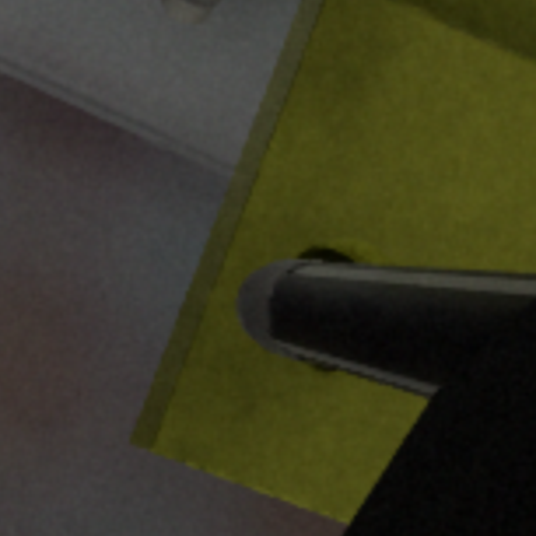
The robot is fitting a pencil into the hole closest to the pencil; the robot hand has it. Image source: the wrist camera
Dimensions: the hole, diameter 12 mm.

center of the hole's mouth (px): [344, 306]
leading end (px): [275, 304]
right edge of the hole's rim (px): [411, 307]
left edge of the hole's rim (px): [276, 306]
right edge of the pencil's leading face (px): [316, 305]
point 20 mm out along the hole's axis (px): [403, 300]
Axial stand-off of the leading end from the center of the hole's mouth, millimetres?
Hard to tell from nearly end-on: roughly 0 to 16 mm. A look from the side would help.
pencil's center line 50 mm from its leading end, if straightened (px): [453, 279]
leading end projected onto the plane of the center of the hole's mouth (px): [248, 308]
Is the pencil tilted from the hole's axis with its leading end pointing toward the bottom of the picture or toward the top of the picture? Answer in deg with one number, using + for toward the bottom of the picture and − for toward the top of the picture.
-3.5
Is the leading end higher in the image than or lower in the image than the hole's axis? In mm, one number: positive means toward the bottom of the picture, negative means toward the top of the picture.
+0.2
